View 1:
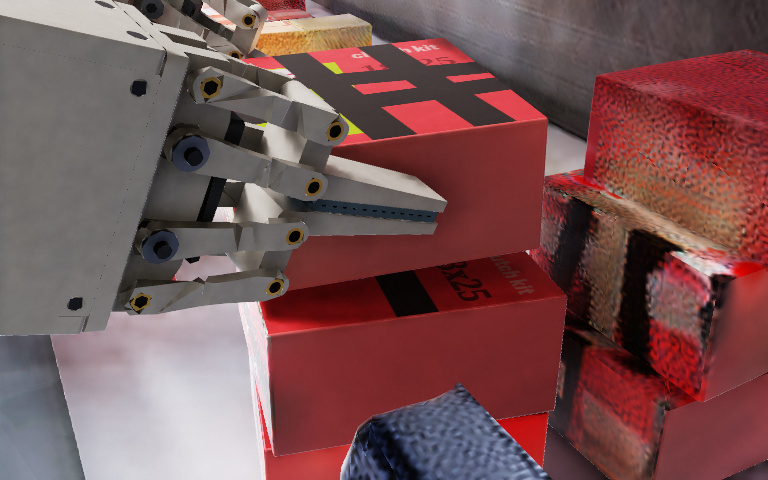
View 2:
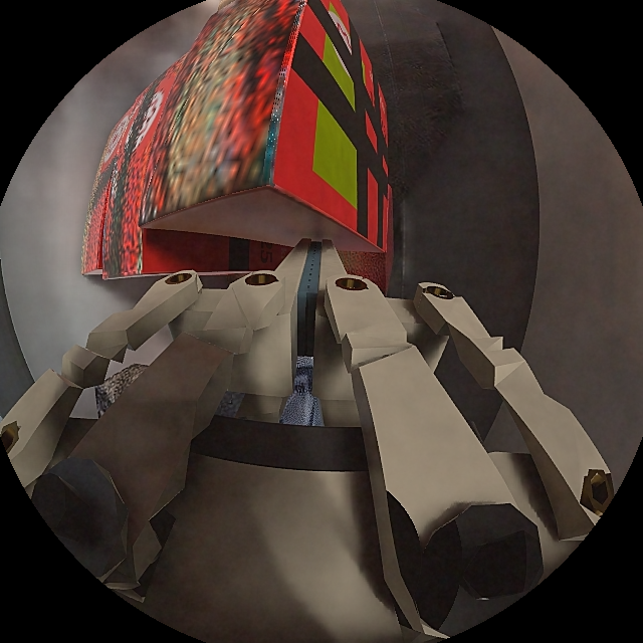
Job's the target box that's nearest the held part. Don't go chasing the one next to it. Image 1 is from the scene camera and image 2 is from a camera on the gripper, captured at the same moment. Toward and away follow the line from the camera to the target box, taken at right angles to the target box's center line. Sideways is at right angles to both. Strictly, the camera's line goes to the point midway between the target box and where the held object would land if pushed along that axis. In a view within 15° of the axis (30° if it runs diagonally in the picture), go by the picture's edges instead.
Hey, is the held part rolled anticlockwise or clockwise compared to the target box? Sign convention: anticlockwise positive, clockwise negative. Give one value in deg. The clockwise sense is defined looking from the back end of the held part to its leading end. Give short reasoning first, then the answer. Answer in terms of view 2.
Across its leading end, its midline runs from [250, 240] to [275, 70]
Matched to the target box, that would run from [249, 239] to [276, 70]
So it's rolled about 1° anticlockwise
Final answer: 1

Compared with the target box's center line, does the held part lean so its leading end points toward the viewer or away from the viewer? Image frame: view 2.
Away
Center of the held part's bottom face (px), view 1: [360, 209]
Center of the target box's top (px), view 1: [383, 248]
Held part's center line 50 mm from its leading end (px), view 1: [355, 101]
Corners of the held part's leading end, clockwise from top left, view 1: [211, 176], [444, 144], [540, 249], [244, 299]
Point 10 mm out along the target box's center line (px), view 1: [383, 227]
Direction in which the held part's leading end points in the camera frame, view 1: [0.03, 0.88, 0.48]
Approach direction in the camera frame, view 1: [-0.01, 0.90, 0.44]
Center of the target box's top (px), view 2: [247, 170]
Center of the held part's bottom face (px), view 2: [261, 137]
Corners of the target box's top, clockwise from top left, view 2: [193, 46], [299, 137], [293, 273], [139, 275]
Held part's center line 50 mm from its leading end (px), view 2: [353, 117]
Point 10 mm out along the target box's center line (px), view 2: [262, 166]
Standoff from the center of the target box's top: 12.3 mm
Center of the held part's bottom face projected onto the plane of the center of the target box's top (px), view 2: [243, 144]
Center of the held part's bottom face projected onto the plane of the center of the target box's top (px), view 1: [360, 234]

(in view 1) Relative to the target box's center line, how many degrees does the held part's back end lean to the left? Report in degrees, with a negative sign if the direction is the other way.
2

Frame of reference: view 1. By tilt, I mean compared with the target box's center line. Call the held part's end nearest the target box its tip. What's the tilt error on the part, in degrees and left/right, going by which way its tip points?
2° right
